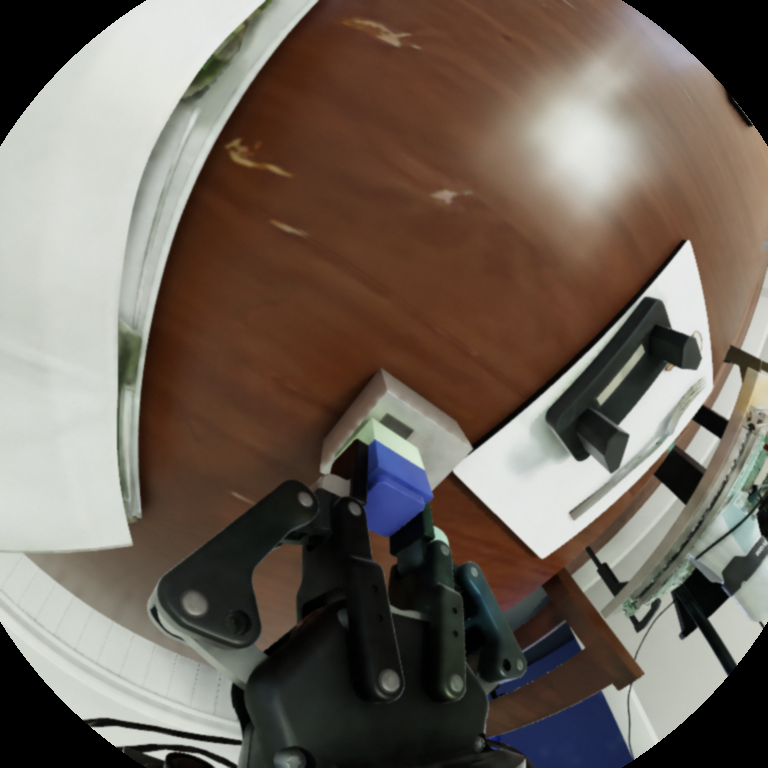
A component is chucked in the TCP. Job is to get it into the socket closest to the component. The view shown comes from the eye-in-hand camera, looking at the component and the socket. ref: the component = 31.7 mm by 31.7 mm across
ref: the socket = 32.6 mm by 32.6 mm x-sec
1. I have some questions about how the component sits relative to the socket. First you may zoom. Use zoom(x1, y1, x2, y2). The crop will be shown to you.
zoom(300, 380, 490, 570)
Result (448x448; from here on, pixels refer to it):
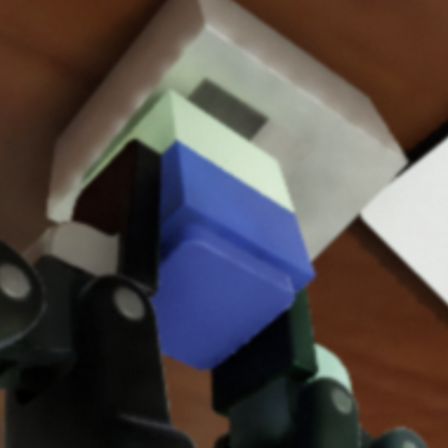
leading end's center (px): (180, 173)
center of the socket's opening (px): (217, 164)
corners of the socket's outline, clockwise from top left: (205, 76), (314, 147), (227, 239), (117, 179)
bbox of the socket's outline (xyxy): [117, 76, 314, 239]
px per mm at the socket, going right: 4.4
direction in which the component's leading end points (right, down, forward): [-0.10, -0.39, 0.92]
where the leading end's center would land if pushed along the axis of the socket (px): (179, 168)
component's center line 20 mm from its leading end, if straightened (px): (188, 227)
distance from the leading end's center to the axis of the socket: 8.6 mm
